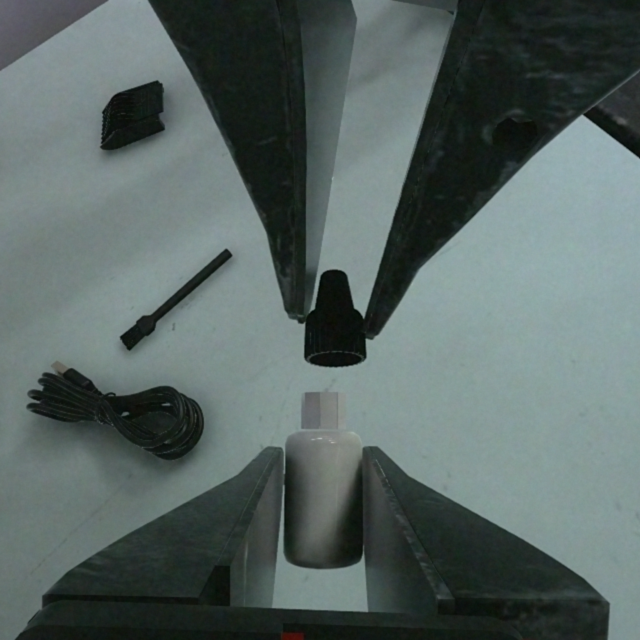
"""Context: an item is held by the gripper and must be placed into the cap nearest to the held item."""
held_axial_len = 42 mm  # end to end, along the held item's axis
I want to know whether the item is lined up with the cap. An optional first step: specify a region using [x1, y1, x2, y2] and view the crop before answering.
[230, 310, 470, 550]
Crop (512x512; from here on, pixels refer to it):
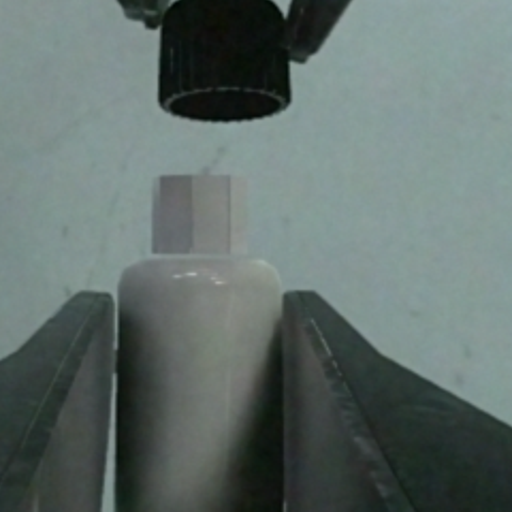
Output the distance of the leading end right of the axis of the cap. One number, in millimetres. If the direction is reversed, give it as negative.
-3.1
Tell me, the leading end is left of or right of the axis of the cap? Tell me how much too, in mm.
Left, 3.1 mm
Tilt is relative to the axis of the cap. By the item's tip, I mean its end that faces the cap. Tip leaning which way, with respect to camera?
Toward the camera.
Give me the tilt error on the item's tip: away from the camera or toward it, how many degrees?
Toward the camera, 8°
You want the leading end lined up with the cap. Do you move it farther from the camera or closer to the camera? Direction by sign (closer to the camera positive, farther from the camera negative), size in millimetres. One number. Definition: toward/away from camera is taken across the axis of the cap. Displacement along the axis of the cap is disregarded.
+9.3
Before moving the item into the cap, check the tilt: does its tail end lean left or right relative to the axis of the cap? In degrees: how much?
Left, 1 degree
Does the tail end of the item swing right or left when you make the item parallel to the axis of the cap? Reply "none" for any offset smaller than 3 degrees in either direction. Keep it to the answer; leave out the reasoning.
none
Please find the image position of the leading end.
(199, 178)
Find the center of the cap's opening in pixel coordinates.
(224, 106)
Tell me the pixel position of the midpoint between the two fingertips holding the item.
(199, 405)
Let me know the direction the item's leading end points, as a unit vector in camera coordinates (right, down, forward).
[0.00, -0.98, 0.21]
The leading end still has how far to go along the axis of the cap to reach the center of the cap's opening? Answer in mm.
6.5 mm
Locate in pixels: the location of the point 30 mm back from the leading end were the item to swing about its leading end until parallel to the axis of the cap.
(202, 434)
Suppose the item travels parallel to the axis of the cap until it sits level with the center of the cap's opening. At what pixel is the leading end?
(199, 127)
